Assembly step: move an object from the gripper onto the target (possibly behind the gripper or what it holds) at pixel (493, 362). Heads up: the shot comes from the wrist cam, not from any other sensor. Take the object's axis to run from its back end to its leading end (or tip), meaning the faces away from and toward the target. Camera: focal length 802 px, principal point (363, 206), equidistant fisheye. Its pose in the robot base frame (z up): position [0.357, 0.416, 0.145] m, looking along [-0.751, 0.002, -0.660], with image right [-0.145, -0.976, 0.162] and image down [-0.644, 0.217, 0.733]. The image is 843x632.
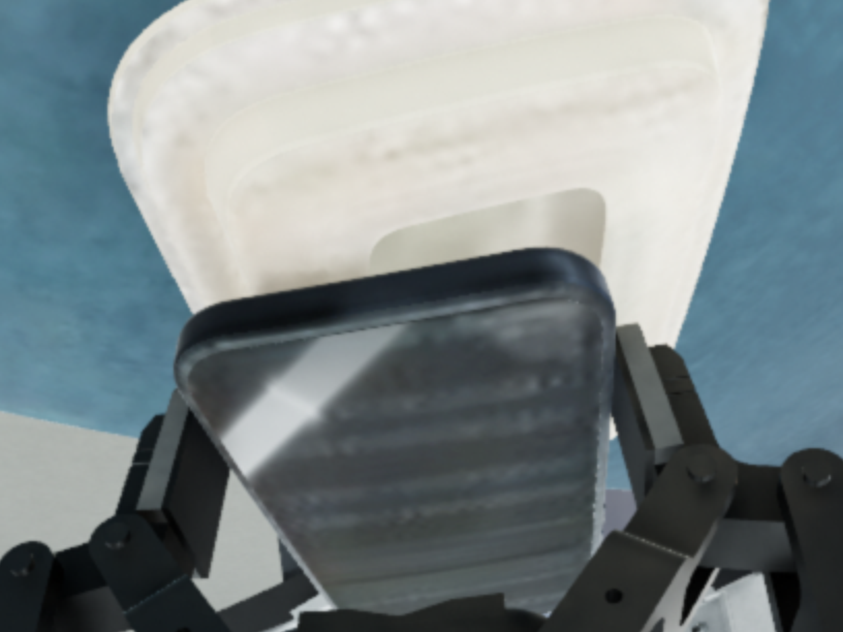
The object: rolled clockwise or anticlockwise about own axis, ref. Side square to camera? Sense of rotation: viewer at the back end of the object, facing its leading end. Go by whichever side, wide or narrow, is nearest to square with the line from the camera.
Anticlockwise
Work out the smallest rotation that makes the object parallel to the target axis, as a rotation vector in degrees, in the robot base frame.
[7, -7, 0]
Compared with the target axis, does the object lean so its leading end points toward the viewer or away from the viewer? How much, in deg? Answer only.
8° away
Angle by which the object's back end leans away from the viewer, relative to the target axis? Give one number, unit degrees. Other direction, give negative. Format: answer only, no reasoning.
-8
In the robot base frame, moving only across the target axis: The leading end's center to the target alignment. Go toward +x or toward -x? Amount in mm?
31.5 mm +x
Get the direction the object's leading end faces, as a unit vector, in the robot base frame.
[-0.13, -0.12, -0.98]
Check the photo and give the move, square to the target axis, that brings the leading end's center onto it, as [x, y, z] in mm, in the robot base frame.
[31.5, -19.2, 0.0]
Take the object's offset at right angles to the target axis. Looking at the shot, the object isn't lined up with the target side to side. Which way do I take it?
Right
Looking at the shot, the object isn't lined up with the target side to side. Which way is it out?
Left
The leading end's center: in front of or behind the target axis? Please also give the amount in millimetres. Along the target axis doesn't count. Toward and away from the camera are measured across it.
30.2 mm behind
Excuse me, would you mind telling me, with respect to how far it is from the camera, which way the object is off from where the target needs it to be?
Too far from the camera
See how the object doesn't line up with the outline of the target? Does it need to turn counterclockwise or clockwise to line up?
clockwise
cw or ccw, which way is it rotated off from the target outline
ccw
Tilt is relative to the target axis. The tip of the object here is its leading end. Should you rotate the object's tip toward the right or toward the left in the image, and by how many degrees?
Toward the left, 7°
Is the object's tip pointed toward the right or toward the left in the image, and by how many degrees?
Toward the right, 7°
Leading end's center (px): (438, 492)
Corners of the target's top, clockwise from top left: (218, 188), (725, 79), (625, 442), (359, 507)
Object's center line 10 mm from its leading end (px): (440, 526)
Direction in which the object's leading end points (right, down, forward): [-0.02, -0.66, 0.75]
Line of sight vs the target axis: 62°
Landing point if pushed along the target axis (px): (424, 434)
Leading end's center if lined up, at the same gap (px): (511, 425)
